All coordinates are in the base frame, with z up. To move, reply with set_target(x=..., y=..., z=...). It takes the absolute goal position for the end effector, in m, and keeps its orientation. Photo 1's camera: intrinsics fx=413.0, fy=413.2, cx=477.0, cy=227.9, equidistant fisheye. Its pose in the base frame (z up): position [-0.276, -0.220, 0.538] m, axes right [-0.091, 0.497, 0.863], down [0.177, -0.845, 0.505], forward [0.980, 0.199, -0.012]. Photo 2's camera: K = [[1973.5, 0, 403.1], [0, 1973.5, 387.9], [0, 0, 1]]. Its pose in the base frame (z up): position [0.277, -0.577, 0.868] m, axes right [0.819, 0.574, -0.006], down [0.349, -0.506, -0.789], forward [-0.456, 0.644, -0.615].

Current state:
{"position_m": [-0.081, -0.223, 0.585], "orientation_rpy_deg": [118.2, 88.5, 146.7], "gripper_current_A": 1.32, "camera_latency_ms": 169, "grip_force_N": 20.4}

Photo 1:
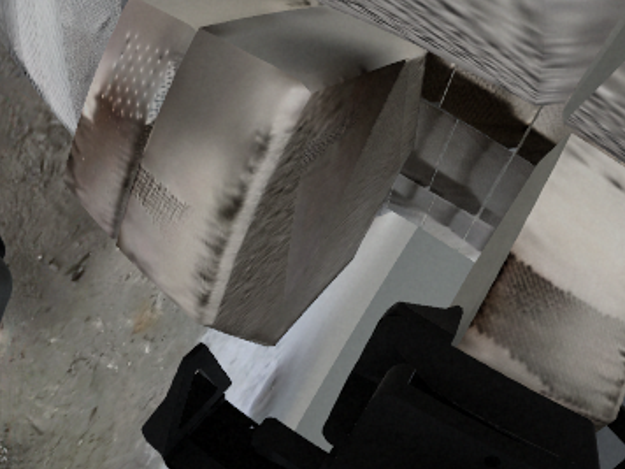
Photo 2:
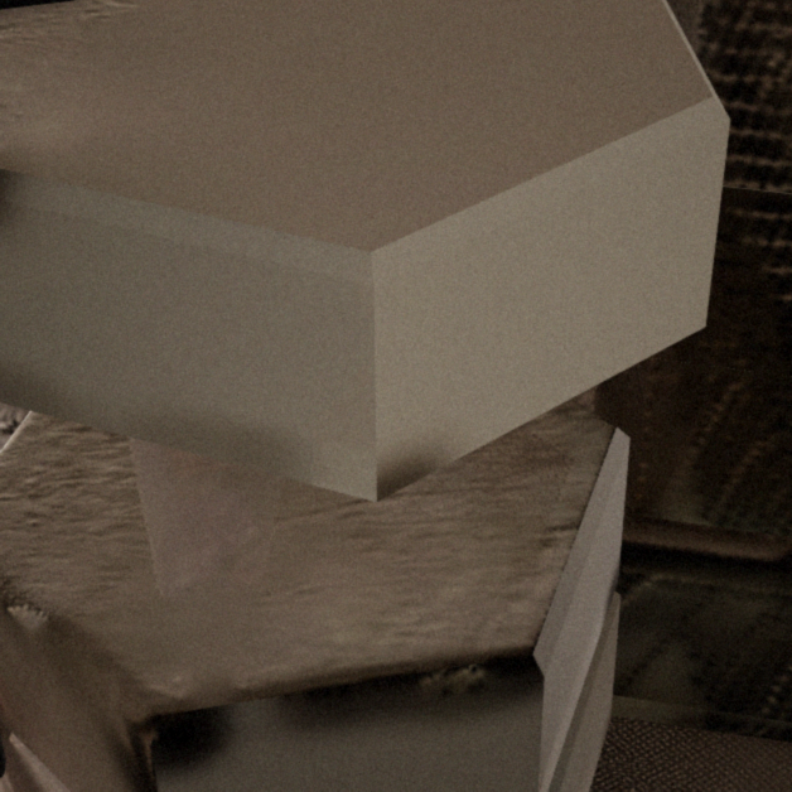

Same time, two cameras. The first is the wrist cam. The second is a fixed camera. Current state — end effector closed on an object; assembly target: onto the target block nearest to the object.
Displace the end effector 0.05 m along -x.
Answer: set_target(x=-0.131, y=-0.223, z=0.585)

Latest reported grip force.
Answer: 20.4 N
